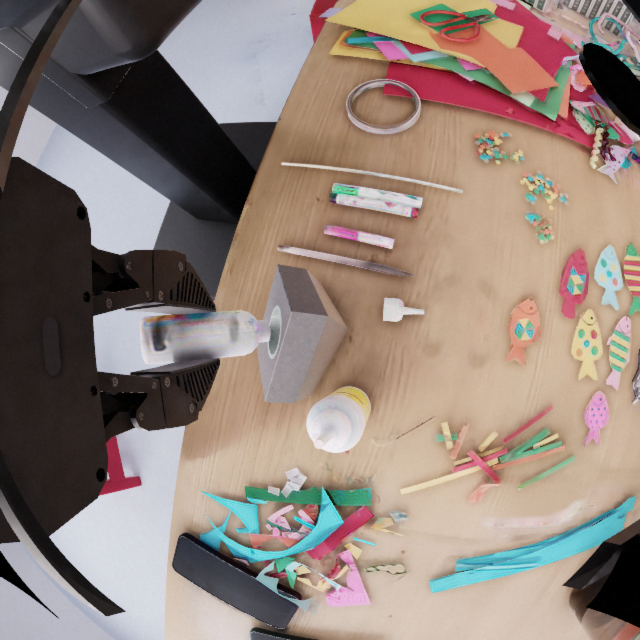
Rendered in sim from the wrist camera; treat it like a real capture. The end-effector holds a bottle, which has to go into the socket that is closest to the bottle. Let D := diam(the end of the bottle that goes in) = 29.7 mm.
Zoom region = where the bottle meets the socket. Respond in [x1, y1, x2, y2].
[110, 220, 310, 420]
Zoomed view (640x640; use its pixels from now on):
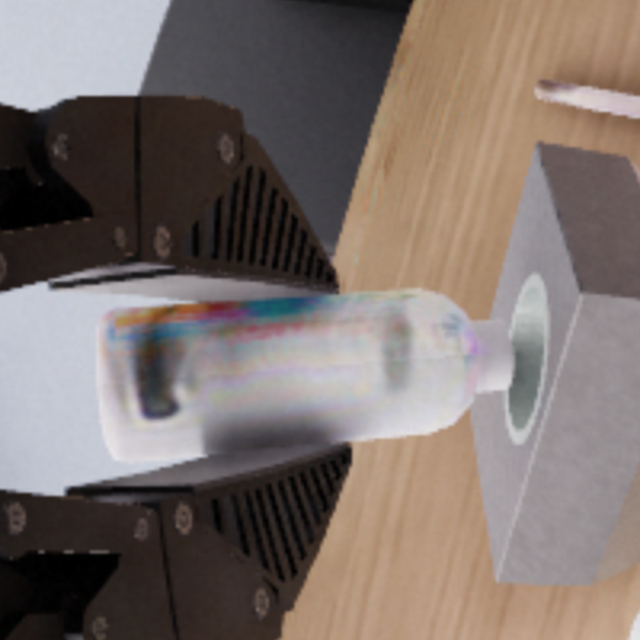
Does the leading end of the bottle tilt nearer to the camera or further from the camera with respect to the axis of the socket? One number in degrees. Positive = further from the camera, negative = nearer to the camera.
6
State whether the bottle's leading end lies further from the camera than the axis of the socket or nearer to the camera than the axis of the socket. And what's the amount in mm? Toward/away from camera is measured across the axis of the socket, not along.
Can't tell exactly from this view: somewhere between 11.0 mm nearer and 3.0 mm further. A closer look or another angle would help.
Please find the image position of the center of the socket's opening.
[524, 358]
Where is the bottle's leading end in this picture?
[502, 354]
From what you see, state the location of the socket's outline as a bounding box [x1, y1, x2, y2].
[507, 286, 544, 430]
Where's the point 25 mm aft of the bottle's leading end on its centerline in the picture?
[391, 363]
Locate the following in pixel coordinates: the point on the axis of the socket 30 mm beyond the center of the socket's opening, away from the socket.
[392, 344]
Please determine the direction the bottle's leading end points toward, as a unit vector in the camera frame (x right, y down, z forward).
[0.88, -0.07, 0.47]
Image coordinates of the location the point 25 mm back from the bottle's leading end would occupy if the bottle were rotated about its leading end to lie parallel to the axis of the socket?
[390, 342]
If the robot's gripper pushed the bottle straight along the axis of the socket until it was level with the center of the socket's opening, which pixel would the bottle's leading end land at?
[526, 357]
